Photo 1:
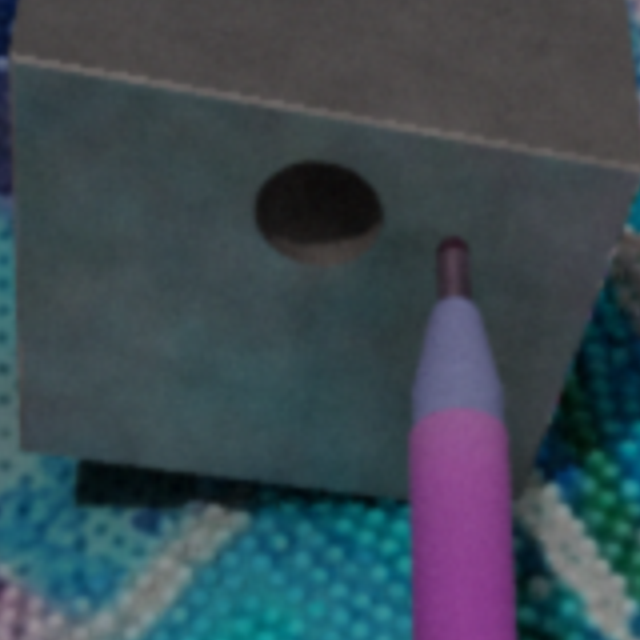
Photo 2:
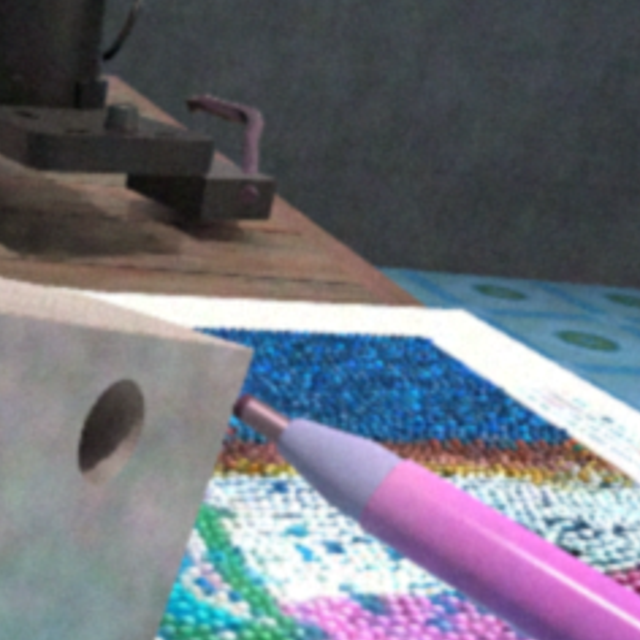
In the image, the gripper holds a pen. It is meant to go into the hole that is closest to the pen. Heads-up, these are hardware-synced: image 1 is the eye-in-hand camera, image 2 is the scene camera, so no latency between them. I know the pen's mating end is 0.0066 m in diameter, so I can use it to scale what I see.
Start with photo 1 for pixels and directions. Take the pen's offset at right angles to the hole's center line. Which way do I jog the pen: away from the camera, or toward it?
away
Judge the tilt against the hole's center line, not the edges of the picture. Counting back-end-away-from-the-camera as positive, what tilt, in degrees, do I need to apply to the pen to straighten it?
-10.9 degrees
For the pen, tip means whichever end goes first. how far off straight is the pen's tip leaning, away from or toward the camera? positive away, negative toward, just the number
-10.9°
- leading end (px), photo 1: x=453, y=245
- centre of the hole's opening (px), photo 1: x=319, y=215
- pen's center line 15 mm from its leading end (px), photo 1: x=458, y=417
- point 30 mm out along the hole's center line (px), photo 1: x=311, y=509
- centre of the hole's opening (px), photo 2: x=112, y=433
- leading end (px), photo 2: x=238, y=404
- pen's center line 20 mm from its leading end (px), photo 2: x=416, y=514
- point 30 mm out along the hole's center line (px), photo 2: x=411, y=559
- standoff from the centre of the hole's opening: 7.1 mm
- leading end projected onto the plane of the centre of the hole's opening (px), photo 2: x=179, y=382
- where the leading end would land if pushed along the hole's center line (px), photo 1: x=450, y=182
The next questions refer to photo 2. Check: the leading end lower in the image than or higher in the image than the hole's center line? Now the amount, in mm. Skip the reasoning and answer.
higher, 6.7 mm
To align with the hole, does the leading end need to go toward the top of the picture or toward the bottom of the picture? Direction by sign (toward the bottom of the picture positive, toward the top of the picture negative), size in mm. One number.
+6.7
